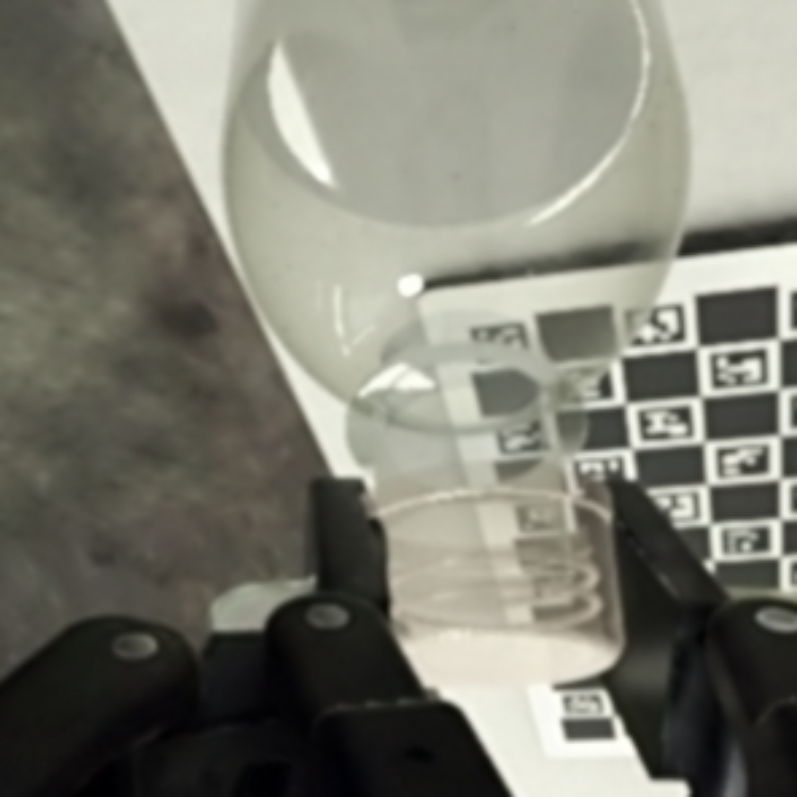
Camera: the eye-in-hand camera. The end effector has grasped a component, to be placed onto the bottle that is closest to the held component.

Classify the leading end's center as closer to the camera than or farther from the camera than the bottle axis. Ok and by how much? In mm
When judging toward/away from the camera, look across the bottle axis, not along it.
0.6 mm closer

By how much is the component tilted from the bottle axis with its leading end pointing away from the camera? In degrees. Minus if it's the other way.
-17

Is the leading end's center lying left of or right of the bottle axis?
right

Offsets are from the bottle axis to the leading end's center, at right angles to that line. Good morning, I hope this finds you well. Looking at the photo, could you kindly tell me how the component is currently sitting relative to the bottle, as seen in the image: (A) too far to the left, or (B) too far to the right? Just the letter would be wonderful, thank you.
B
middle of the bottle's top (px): x=465, y=440
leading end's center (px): x=481, y=506
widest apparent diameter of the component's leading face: 255 px
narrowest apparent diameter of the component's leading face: 84 px
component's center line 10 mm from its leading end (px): x=486, y=585
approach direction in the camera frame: [0.06, -0.75, 0.66]
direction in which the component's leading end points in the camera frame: [0.01, -0.91, 0.42]
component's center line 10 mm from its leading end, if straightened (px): x=485, y=574
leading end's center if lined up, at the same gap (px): x=469, y=510
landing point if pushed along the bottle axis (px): x=477, y=437
